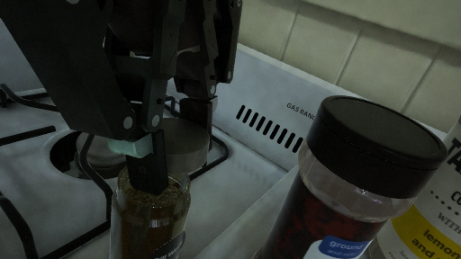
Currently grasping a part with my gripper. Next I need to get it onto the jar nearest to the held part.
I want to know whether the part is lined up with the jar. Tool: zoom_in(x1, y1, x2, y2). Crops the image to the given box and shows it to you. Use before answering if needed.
zoom_in(90, 70, 250, 230)
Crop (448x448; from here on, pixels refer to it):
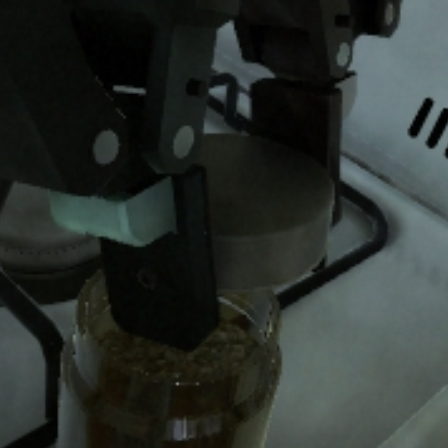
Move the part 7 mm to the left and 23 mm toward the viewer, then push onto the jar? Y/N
No. Tilt the part's rear end 5 deg to the right and 3 deg toward the viewer, pivoting on its bottom. Then make that move, and slide it straight on.
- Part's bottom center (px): x=227, y=231
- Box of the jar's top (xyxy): [76, 245, 281, 383]
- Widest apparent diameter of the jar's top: 205 px
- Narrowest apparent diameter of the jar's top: 137 px
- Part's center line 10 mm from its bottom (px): x=230, y=192
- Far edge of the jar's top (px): x=194, y=245
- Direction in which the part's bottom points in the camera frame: [-0.15, 0.88, 0.46]
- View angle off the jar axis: 48 deg
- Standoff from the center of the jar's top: 3 mm
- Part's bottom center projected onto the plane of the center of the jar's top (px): x=225, y=241
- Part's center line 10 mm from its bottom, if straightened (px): x=233, y=194
